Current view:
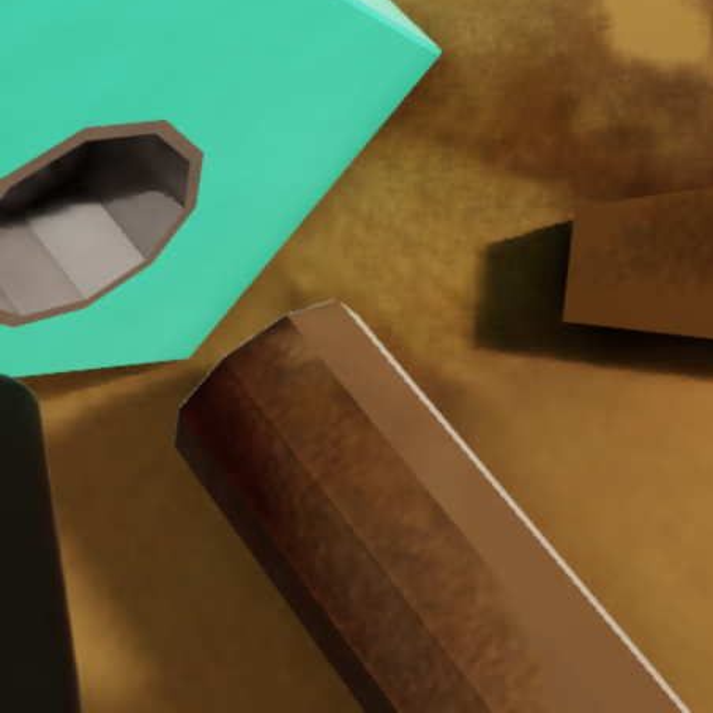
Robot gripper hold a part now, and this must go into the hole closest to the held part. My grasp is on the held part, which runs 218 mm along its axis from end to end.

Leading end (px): (265, 374)
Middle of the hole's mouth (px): (85, 228)
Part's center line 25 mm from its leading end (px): (360, 495)
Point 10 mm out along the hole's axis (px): (123, 276)
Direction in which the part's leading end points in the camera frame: [-0.62, -0.72, 0.30]
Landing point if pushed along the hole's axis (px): (166, 252)
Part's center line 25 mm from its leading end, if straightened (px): (363, 493)
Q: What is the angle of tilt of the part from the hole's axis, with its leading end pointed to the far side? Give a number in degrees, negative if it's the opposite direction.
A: 1
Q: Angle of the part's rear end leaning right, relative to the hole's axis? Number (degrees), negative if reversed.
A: -1
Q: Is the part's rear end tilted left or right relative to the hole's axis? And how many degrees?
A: 1° left
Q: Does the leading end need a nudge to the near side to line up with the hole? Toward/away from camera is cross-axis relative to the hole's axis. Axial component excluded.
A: Yes
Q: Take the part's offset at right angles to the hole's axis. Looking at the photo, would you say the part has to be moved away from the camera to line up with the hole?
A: No
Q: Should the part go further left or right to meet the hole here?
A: left
